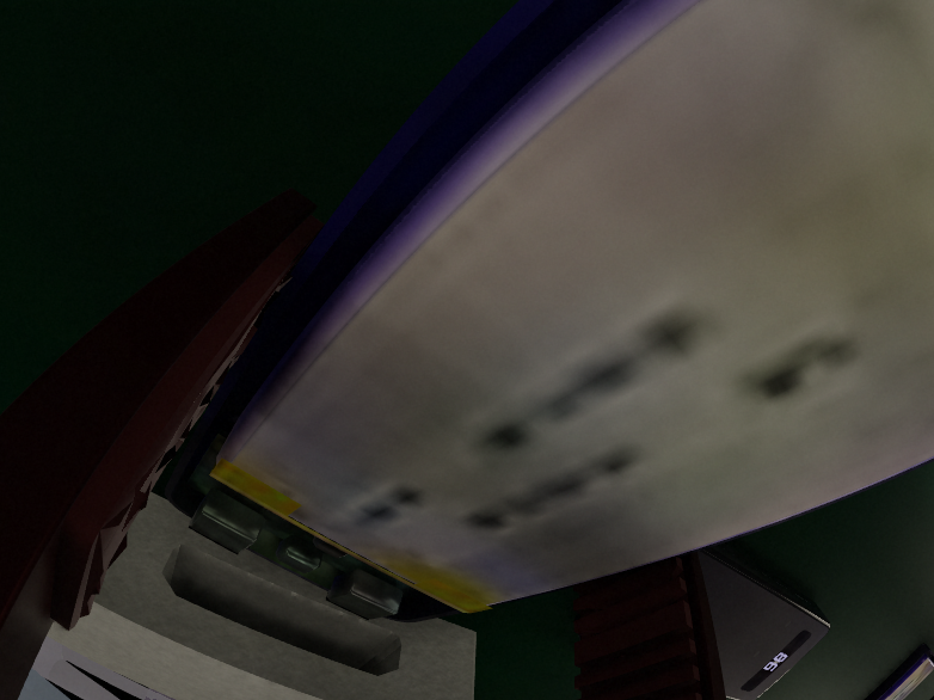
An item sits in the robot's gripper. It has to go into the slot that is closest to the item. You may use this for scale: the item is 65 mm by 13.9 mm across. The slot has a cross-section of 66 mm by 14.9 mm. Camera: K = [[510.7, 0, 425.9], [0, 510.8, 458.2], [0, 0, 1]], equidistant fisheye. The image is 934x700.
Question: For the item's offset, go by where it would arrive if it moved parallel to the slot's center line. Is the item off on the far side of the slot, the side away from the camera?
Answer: Yes

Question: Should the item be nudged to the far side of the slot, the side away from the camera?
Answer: No

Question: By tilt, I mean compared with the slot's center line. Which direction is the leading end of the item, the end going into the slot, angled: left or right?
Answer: left

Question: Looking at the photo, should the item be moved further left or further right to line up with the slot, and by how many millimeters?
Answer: Further right, 7 mm

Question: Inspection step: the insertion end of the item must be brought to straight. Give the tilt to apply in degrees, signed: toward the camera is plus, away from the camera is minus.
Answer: 13°
